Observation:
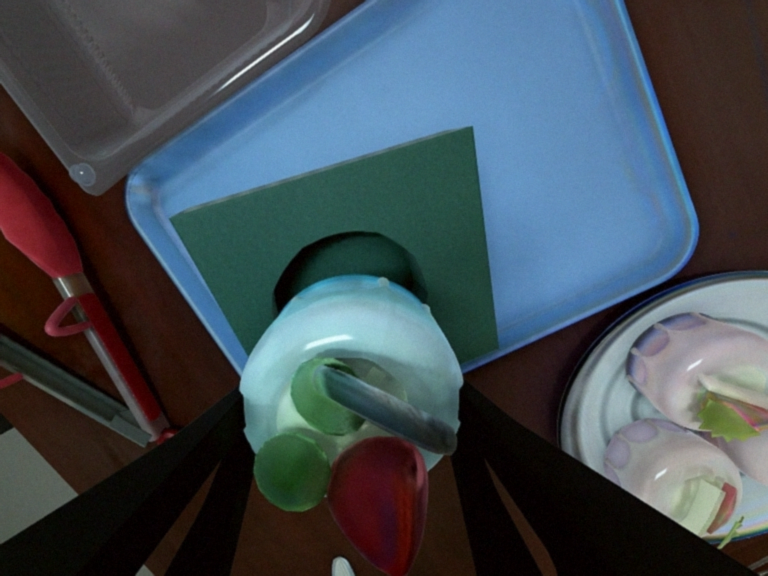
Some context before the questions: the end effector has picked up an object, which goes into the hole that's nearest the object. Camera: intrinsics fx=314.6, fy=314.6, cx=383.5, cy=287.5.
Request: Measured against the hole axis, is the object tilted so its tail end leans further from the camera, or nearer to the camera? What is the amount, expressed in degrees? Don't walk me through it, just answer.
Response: 8° nearer
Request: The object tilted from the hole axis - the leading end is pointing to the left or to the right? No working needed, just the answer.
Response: right
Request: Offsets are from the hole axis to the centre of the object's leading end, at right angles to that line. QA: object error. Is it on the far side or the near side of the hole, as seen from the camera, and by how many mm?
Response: Far side, 8.5 mm
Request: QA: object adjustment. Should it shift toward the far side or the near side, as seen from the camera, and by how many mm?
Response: Near side, 8.5 mm
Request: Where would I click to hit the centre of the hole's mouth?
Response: x=354, y=308
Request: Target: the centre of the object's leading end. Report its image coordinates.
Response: x=356, y=356
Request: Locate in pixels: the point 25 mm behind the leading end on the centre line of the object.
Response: x=354, y=397
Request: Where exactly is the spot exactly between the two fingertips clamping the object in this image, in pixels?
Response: x=355, y=385
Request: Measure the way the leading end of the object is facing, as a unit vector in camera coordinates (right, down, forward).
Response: [-0.06, -0.31, 0.95]
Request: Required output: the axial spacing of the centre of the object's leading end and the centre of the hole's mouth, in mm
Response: 21.8
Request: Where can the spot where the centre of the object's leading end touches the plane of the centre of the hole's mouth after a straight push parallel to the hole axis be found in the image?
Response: x=347, y=329
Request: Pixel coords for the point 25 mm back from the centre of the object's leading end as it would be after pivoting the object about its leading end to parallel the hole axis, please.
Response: x=371, y=401
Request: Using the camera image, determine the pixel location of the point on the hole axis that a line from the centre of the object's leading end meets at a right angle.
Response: x=364, y=333
